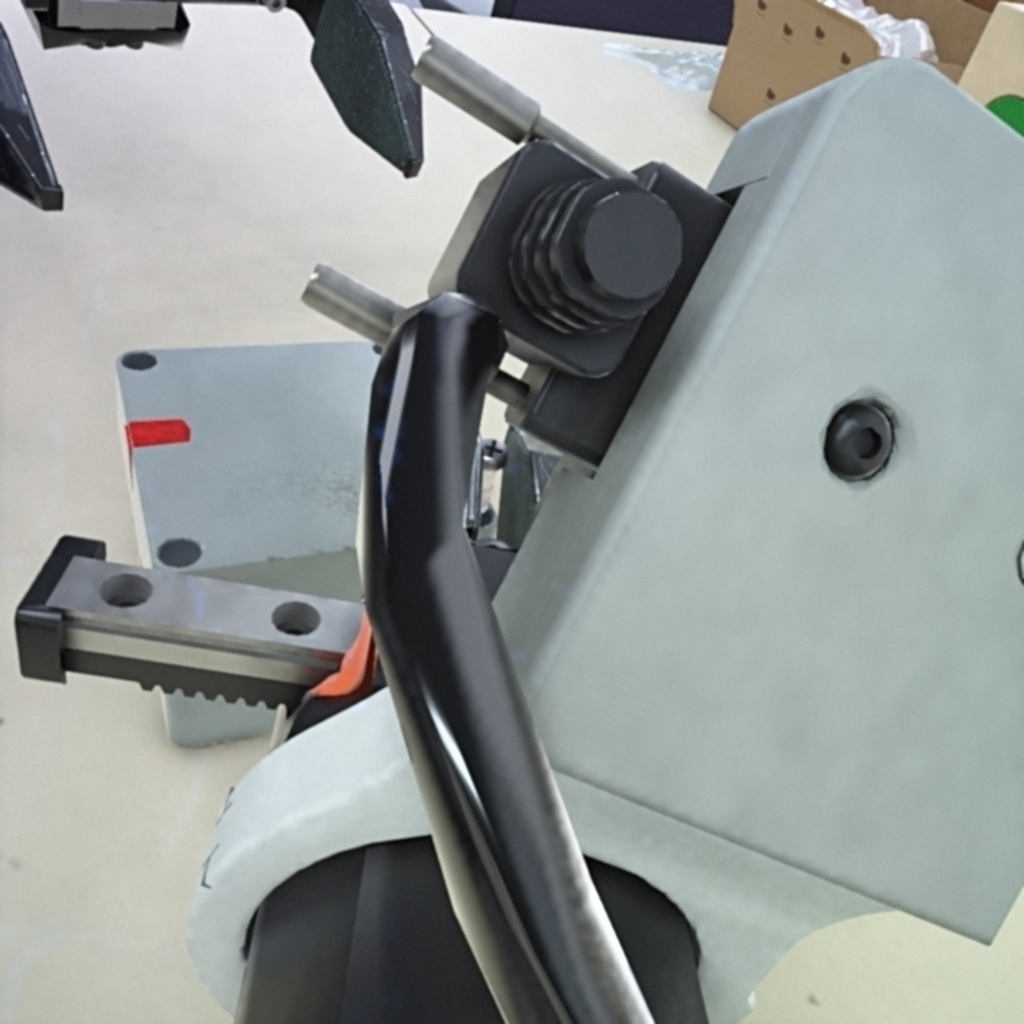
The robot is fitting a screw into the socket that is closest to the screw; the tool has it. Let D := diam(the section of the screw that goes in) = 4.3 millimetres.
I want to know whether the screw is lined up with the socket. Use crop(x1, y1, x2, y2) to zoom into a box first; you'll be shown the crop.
crop(390, 340, 610, 560)
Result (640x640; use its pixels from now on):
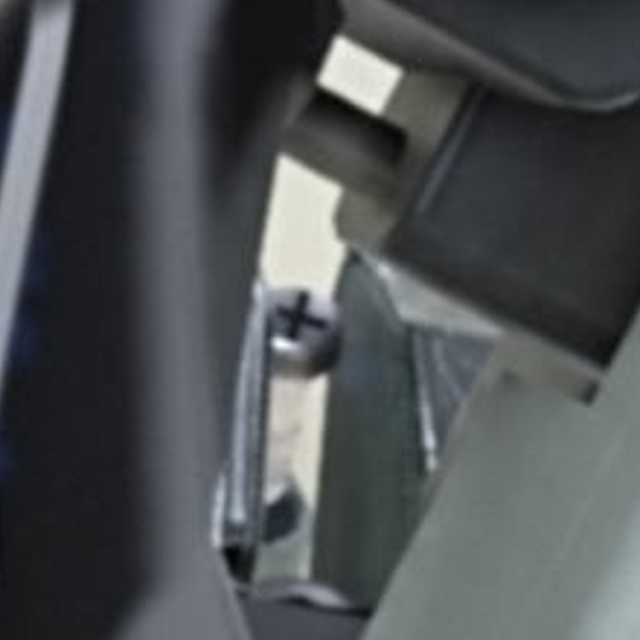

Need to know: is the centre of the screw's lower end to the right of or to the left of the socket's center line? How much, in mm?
right, 0.2 mm

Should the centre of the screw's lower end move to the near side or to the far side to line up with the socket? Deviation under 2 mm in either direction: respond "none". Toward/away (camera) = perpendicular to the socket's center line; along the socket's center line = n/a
none

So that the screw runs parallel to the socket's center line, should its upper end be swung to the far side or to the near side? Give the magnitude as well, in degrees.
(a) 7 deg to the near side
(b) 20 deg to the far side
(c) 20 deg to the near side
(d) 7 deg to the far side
b

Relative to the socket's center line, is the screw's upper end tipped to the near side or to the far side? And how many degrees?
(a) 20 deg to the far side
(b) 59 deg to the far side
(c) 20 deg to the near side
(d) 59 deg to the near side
c

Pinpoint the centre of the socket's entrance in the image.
(249, 506)

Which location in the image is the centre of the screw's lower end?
(257, 484)

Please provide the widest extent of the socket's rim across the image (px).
107 px

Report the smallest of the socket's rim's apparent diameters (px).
69 px

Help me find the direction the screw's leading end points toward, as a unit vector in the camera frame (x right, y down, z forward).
[-0.15, 0.48, 0.87]

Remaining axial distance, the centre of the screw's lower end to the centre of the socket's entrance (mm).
2.6 mm

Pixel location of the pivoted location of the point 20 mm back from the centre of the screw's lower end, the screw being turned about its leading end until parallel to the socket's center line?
(304, 276)

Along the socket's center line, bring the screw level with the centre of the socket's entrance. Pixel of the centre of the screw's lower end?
(251, 510)

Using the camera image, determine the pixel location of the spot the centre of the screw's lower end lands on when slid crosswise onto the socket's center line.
(255, 481)
